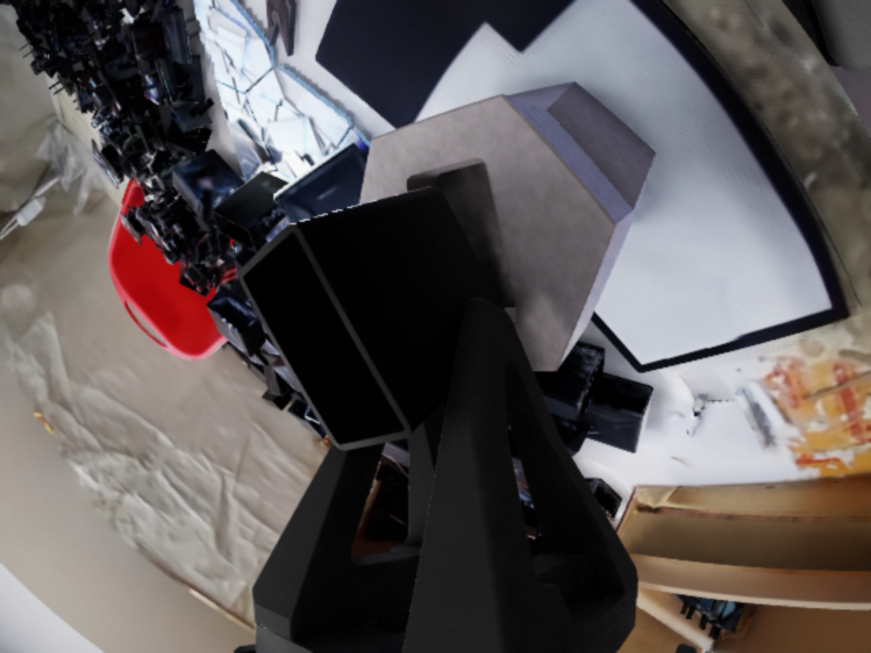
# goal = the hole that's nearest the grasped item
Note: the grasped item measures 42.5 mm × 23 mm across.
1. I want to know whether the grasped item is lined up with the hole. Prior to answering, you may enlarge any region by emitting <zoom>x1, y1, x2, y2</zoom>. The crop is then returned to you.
<zoom>250, 50, 640, 440</zoom>
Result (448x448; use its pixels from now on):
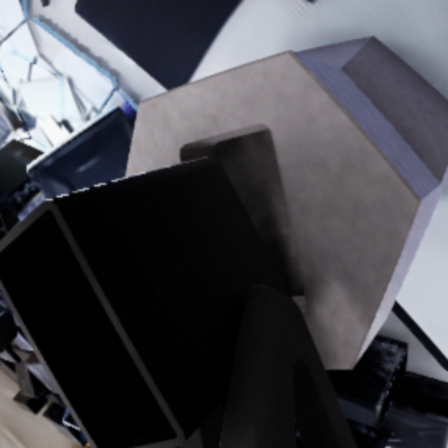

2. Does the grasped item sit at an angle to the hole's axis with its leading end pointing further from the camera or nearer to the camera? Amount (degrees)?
Further, 0.5°

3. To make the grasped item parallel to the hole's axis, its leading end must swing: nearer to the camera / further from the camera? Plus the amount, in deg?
Nearer, 0.5°

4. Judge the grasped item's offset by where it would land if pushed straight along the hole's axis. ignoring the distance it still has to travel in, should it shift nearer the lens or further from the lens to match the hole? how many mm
nearer the lens, 5.8 mm

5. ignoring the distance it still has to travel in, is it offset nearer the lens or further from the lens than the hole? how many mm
further from the lens, 5.8 mm

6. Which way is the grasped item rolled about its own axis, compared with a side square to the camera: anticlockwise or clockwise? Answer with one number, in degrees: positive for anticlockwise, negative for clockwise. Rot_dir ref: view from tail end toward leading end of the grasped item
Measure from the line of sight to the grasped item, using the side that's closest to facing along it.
-3.3

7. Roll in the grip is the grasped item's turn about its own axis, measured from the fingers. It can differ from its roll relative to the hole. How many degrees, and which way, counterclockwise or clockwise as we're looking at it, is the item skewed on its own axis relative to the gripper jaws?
5.3 degrees counterclockwise

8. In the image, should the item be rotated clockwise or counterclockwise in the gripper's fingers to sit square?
clockwise

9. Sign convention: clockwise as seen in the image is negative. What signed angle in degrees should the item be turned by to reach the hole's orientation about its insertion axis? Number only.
-16.1

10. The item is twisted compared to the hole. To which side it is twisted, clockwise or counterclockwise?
Counterclockwise

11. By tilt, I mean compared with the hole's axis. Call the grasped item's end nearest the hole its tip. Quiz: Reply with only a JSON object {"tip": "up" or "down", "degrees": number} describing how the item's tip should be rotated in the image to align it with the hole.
{"tip": "down", "degrees": 3.7}

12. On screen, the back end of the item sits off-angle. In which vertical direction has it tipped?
Down

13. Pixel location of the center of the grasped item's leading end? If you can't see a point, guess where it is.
[222, 253]

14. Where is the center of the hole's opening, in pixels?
[241, 226]

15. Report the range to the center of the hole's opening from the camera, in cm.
12.1 cm

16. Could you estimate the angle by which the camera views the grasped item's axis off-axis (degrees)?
32.5°

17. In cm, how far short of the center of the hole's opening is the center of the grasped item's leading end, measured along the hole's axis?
0.30 cm

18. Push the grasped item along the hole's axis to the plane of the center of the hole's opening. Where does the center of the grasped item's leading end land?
[228, 251]
